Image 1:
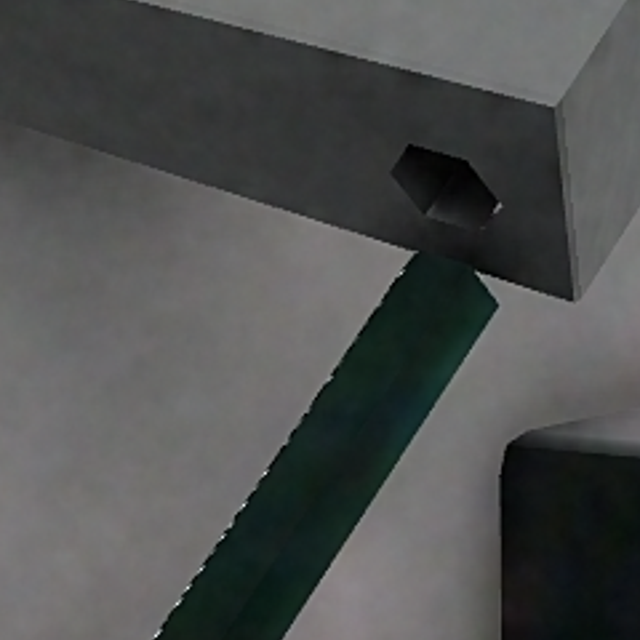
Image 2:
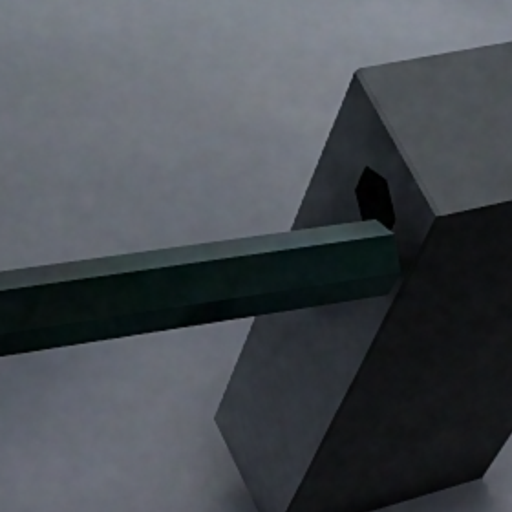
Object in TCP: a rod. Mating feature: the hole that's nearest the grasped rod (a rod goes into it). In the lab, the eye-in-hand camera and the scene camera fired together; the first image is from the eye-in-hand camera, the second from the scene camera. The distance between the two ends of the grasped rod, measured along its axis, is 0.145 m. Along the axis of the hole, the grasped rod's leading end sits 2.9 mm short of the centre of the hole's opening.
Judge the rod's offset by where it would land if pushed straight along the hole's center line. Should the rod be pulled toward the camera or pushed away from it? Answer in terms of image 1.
pulled

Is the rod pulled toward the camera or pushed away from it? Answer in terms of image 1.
pushed

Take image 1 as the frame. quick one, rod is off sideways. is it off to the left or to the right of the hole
to the right

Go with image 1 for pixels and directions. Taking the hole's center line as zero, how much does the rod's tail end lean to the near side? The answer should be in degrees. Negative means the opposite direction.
4

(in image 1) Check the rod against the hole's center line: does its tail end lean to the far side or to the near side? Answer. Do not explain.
near side

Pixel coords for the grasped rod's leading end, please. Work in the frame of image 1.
[448, 289]

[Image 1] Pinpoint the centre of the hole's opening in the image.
[444, 189]

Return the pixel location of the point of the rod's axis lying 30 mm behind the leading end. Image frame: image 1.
[226, 623]

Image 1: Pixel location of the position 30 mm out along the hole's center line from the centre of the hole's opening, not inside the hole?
[209, 543]

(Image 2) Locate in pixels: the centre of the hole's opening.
[375, 204]

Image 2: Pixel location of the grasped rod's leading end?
[382, 257]

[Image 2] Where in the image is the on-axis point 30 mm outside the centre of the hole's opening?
[117, 260]

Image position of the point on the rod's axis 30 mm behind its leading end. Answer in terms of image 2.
[112, 297]

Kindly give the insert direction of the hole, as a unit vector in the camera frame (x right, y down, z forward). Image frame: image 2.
[0.86, -0.24, 0.44]

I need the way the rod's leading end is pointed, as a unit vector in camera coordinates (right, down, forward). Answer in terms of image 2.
[0.88, -0.17, 0.44]

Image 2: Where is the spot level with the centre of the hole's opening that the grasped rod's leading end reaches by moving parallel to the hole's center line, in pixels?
[406, 251]

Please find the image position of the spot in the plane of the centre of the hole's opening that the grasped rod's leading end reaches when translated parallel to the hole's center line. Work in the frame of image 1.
[469, 257]

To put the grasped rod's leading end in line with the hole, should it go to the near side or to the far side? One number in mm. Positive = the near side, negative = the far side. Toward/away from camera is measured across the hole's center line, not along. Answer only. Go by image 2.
-4.5
